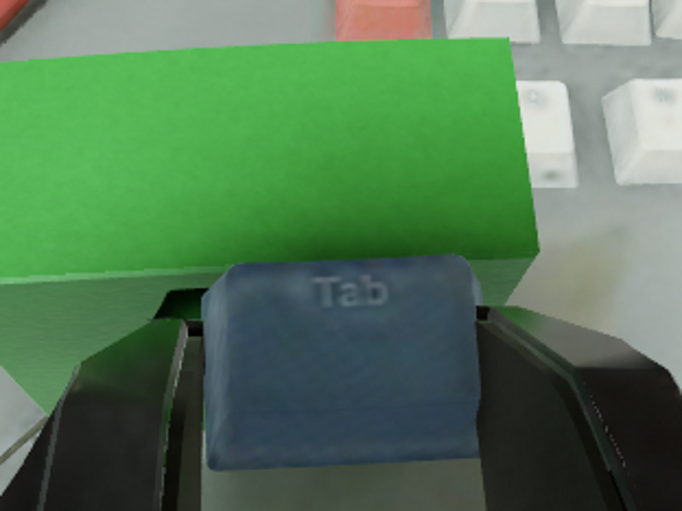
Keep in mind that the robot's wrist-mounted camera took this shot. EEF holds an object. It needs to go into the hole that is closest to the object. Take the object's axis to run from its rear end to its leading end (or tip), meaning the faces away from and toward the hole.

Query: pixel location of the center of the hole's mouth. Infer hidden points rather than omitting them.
(289, 301)

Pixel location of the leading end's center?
(344, 268)

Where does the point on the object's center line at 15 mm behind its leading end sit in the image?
(355, 420)

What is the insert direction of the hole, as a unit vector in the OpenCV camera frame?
[-0.04, -0.97, 0.25]

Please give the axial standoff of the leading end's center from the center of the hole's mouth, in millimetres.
1.1 mm

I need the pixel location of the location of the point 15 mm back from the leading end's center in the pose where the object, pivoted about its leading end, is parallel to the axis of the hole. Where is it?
(355, 422)

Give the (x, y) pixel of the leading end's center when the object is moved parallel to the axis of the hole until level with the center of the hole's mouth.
(343, 256)

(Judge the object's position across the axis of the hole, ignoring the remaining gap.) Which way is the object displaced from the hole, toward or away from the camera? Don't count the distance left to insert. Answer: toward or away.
toward

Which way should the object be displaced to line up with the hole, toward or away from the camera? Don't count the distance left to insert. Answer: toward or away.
away

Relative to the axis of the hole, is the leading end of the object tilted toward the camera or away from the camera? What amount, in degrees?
away, 4°
